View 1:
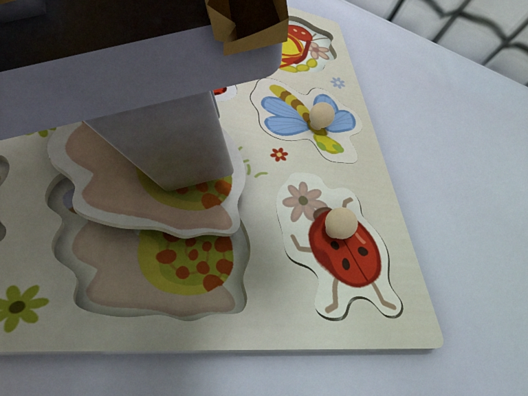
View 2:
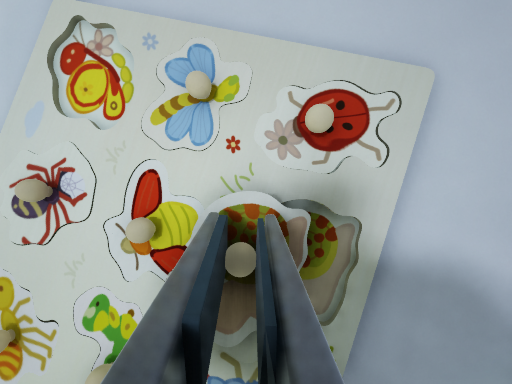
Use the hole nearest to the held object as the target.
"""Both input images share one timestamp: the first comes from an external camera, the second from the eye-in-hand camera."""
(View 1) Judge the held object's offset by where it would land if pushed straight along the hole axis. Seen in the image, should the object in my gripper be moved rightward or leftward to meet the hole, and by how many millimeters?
Rightward, 1.1 mm

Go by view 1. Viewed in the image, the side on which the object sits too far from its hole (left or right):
Left

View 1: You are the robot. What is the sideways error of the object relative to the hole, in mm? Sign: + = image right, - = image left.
-1.1 mm

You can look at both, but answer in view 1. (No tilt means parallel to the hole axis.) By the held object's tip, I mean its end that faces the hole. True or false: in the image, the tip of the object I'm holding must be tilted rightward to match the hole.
True

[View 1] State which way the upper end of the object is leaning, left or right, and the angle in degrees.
Right, 6 degrees

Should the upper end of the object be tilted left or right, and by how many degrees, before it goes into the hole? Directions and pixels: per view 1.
Left, 6 degrees

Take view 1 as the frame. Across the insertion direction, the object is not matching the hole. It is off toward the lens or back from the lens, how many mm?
Back from the lens, 23.2 mm.

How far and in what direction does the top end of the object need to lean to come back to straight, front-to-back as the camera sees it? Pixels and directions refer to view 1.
10° away from the camera
